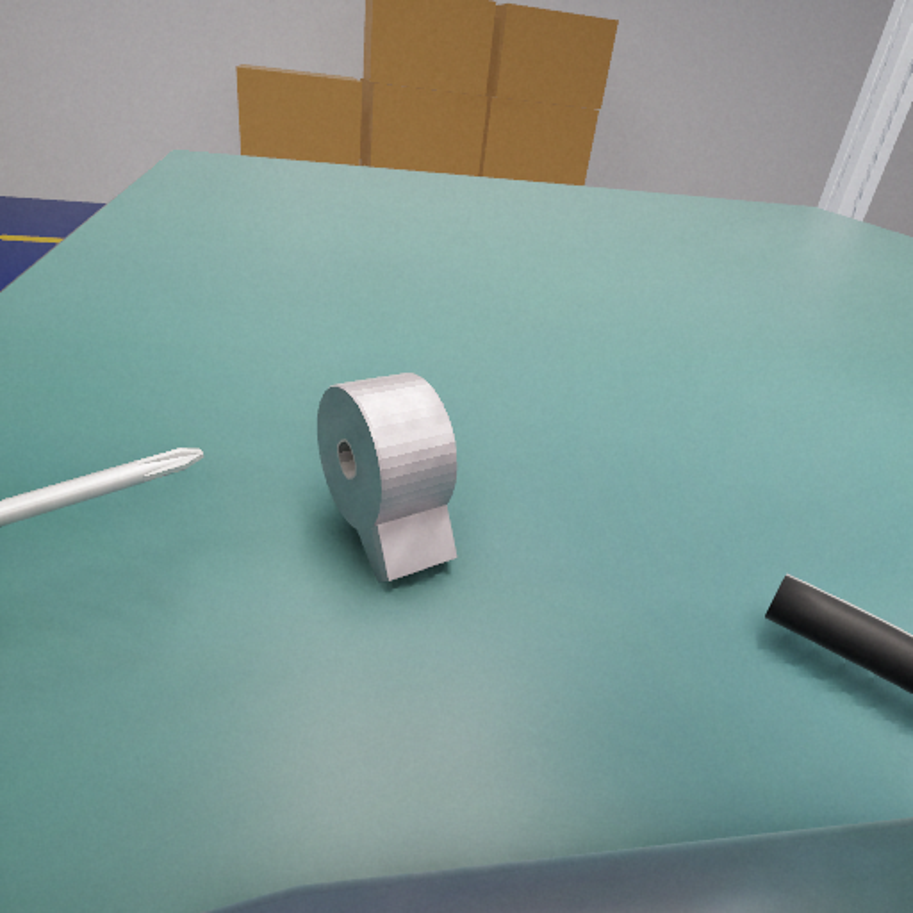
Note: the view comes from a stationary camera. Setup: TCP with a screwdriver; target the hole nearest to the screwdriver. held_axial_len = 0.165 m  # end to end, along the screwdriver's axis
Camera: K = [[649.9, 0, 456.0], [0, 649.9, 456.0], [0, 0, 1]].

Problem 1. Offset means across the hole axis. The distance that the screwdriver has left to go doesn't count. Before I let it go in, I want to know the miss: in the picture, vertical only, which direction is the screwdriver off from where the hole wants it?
Up

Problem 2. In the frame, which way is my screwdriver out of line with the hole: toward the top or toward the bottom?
top

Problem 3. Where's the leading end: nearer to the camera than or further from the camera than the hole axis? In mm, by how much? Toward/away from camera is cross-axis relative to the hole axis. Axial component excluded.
nearer, 6 mm

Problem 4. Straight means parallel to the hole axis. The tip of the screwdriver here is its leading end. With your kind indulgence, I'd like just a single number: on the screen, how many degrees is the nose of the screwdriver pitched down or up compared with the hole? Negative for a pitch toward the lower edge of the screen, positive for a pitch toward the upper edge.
+6°

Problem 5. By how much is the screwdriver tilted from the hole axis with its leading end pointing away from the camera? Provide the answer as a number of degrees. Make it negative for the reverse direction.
-4

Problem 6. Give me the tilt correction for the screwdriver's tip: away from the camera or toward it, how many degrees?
Away from the camera, 4°
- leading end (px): (202, 453)
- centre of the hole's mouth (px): (346, 459)
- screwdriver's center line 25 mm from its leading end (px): (53, 497)
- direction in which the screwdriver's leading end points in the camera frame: [0.83, -0.31, 0.46]
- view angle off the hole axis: 68 degrees
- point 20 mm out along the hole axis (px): (257, 479)
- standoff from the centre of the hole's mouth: 30 mm
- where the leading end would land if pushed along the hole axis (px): (350, 423)
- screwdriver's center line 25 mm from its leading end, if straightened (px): (48, 483)
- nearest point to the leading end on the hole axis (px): (205, 491)
